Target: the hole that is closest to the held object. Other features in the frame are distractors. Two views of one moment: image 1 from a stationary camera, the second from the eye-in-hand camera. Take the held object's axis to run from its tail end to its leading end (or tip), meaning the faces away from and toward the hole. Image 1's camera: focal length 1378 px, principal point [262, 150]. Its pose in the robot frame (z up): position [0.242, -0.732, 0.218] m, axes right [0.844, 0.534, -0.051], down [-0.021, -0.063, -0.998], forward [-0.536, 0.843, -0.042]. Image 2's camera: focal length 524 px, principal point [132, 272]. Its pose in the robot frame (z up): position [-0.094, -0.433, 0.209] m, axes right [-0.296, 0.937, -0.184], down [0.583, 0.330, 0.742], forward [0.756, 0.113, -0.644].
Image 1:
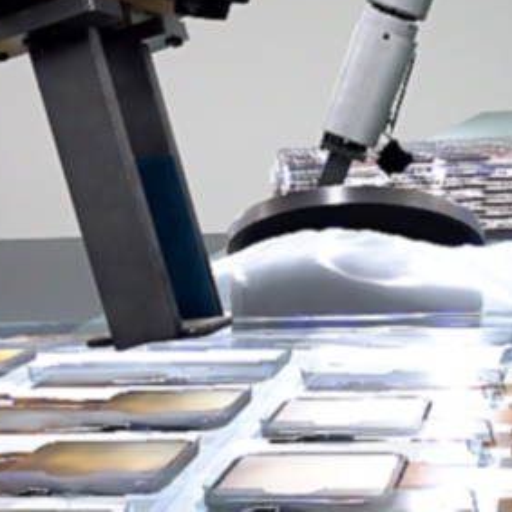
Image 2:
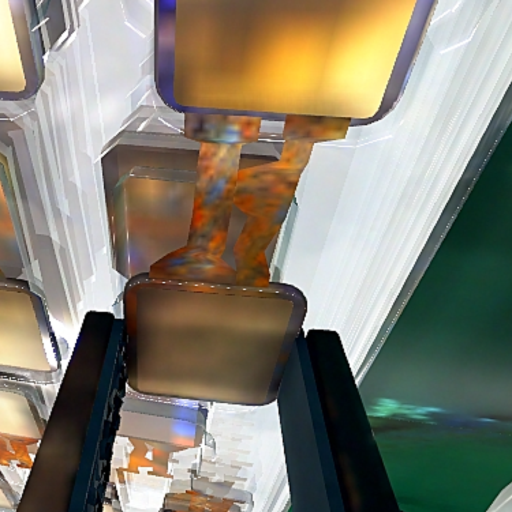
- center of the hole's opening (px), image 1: [160, 355]
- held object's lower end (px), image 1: [161, 336]
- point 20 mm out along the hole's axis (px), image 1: [156, 288]
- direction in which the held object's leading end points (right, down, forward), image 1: [0.12, 0.99, -0.03]
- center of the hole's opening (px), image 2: [192, 320]
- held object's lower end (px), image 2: [207, 341]
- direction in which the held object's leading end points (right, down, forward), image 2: [0.13, -0.69, 0.71]
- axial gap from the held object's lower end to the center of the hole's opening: 5.0 mm
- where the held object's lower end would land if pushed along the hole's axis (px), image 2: [209, 321]
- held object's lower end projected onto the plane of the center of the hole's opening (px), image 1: [162, 352]
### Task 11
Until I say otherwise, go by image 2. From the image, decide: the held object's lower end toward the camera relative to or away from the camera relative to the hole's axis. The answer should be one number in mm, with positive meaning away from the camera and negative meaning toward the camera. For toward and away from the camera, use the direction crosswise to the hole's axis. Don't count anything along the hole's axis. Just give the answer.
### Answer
-0.4
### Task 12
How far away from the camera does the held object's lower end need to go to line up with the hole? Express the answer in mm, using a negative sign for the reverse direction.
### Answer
+0.4
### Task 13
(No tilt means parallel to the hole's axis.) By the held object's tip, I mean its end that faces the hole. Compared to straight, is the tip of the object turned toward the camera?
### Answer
No
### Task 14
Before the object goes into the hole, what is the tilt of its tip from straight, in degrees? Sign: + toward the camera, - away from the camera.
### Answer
-5.0°
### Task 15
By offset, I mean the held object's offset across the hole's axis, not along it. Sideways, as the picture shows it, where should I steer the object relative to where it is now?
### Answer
Further left
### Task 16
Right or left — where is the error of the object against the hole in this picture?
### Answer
Right
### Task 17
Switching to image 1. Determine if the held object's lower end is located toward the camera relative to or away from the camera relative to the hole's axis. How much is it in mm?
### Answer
3.6 mm away
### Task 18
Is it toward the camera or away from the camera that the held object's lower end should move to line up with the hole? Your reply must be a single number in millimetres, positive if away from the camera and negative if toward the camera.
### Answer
-3.6
